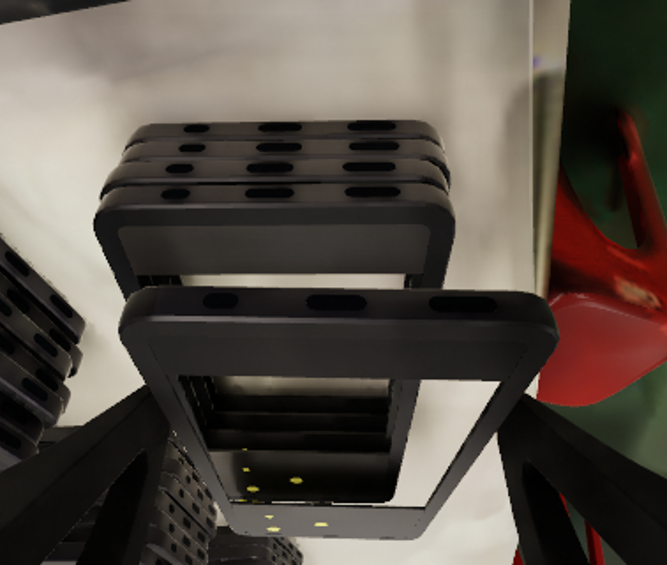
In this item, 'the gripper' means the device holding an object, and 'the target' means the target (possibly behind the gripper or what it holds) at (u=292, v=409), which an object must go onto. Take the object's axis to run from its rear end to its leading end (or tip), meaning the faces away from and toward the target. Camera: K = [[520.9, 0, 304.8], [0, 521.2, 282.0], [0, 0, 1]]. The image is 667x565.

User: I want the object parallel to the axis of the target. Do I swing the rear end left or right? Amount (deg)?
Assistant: 0 degrees
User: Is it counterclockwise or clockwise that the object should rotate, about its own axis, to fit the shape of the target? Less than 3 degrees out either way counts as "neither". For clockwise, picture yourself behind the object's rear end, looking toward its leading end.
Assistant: neither
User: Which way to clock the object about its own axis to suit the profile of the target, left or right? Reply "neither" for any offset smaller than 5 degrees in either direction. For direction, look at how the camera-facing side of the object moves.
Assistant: neither
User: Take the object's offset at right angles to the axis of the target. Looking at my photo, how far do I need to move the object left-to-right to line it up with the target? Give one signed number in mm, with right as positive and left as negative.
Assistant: -11.3 mm
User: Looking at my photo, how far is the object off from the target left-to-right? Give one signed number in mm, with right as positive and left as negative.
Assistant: +11.3 mm
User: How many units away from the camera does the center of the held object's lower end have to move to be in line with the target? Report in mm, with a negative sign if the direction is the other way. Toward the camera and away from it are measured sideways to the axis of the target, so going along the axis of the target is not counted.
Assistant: 0.5
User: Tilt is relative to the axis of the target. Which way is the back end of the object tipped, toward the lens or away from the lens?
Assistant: Away from the lens
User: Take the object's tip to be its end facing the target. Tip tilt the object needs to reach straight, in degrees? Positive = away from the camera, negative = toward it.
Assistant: +5°
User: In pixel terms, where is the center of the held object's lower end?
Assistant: (328, 453)
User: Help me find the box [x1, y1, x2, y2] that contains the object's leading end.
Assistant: [114, 282, 565, 523]
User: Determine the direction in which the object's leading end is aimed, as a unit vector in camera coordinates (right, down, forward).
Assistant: [0.03, -0.80, 0.60]
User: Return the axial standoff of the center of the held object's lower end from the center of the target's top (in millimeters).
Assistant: 13.9
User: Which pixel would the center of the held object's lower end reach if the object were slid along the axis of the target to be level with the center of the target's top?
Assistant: (329, 409)
